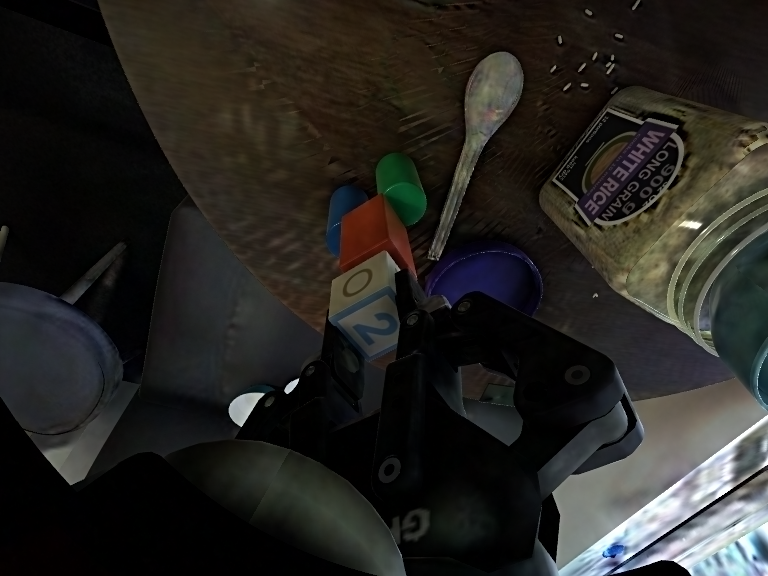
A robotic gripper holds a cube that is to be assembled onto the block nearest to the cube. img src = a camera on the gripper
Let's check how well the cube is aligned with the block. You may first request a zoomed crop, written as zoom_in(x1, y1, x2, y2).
zoom_in(300, 200, 460, 360)
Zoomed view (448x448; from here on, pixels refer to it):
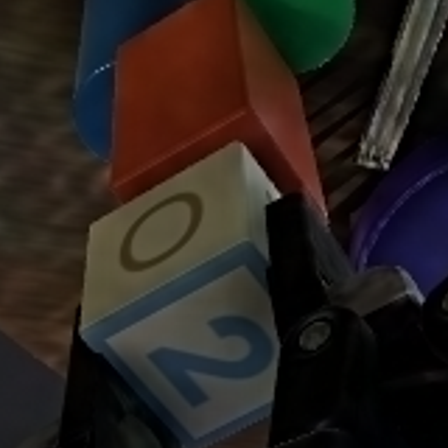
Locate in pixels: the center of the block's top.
(221, 207)
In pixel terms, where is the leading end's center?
(211, 242)
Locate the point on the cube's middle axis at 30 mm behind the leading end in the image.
(217, 354)
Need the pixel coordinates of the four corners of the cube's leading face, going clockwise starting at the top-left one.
(86, 223), (239, 134), (331, 262), (186, 339)
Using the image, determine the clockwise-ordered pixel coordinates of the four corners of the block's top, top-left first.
(105, 187), (248, 104), (332, 226), (196, 299)
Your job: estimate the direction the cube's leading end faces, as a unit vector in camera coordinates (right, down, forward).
[-0.05, -0.56, 0.82]
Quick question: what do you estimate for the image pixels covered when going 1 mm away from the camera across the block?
4.7
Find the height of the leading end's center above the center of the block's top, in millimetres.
11.3 mm
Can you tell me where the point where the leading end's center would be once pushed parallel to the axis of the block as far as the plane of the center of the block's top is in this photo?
(208, 207)
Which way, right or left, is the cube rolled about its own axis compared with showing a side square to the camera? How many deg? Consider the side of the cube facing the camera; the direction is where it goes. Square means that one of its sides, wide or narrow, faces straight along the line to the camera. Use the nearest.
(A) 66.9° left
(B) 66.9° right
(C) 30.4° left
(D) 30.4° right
C
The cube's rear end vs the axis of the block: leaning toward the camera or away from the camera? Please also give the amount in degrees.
Away, 0.2°
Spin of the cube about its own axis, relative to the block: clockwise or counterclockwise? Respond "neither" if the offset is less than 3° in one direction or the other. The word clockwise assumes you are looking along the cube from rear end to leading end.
neither
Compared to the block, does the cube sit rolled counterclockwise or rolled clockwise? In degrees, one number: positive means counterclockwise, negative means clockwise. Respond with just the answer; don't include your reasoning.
0.8
